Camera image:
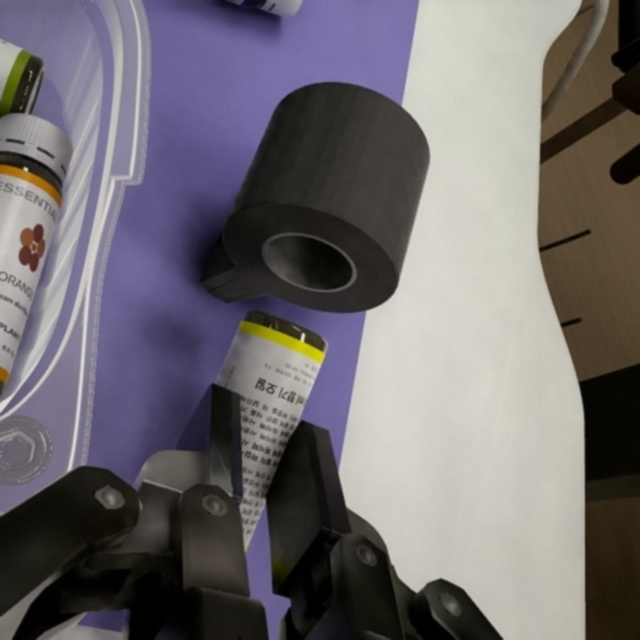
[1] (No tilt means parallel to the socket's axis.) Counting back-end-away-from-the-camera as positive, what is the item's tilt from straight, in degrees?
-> 20 degrees
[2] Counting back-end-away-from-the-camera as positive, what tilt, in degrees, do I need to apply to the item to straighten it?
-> -20 degrees
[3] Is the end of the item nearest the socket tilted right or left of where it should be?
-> right
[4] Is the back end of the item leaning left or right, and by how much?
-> Left, 3°
